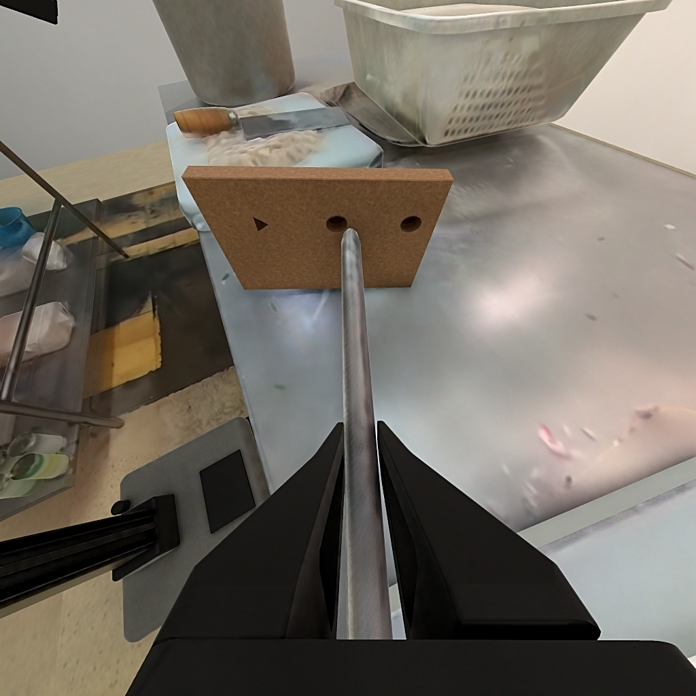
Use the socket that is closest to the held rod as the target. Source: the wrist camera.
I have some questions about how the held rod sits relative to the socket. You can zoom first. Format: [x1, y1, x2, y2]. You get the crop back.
[270, 180, 400, 310]
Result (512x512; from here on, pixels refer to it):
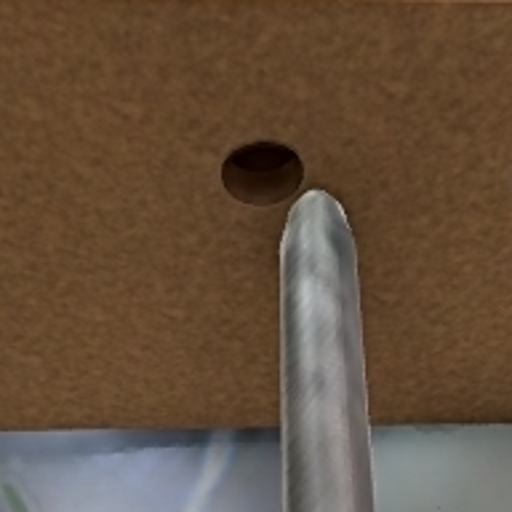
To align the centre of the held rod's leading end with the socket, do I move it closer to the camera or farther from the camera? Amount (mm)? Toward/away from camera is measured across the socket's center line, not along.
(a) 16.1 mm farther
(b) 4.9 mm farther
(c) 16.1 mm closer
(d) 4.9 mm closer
b
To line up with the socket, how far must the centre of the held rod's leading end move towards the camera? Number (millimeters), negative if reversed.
-4.9
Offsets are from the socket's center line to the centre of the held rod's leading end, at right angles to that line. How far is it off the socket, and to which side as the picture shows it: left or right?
10.6 mm to the right
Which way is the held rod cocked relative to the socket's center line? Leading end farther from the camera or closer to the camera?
closer
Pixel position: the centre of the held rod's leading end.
(315, 199)
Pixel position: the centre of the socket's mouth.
(262, 174)
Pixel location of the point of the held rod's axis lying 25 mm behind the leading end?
(320, 292)
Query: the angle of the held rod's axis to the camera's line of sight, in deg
38
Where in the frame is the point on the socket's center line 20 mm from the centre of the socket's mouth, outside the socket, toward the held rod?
(264, 235)
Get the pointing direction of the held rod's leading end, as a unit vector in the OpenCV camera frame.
[-0.03, -0.91, 0.40]
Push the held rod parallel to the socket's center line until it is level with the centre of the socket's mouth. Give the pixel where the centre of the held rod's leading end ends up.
(310, 148)
